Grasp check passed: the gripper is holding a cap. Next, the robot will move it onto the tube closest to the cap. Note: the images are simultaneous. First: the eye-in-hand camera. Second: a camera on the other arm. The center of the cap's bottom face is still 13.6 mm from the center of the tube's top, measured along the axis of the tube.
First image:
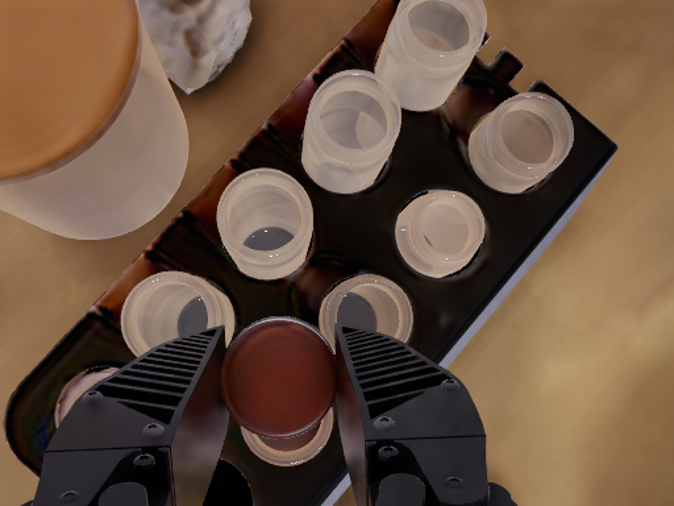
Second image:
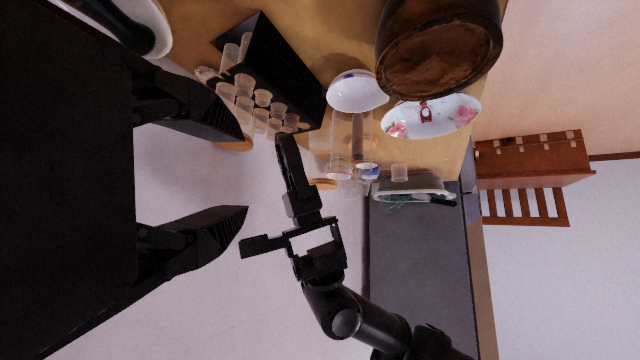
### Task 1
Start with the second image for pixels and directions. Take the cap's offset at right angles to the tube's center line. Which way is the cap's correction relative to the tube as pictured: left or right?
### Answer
Right
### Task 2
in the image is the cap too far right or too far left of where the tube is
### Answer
too far left
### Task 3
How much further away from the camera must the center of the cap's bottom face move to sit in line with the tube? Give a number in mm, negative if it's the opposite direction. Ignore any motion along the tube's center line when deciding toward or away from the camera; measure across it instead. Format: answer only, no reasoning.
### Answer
+0.1
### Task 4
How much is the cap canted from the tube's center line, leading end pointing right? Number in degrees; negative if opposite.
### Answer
-3
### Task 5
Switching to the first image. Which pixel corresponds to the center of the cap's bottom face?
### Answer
x=280, y=373
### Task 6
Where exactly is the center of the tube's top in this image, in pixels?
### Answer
x=286, y=420
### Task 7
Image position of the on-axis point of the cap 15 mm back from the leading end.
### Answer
x=278, y=379
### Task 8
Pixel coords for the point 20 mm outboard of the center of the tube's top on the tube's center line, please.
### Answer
x=287, y=429
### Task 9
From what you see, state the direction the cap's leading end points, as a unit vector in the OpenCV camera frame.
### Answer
[-0.06, 0.06, 1.00]
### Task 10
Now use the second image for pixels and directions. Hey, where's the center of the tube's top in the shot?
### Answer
x=290, y=129
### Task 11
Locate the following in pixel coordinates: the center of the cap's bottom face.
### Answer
x=282, y=135
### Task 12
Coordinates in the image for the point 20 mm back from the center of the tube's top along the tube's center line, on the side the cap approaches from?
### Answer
x=289, y=139
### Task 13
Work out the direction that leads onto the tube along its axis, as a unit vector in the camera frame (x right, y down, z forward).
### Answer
[0.05, -0.97, 0.23]
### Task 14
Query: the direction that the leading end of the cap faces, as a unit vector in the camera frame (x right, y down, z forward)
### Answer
[0.00, -0.98, 0.20]
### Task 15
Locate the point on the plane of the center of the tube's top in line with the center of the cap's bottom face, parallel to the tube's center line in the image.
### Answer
x=283, y=128
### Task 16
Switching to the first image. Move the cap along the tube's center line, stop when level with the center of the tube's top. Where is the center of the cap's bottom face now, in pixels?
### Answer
x=280, y=370
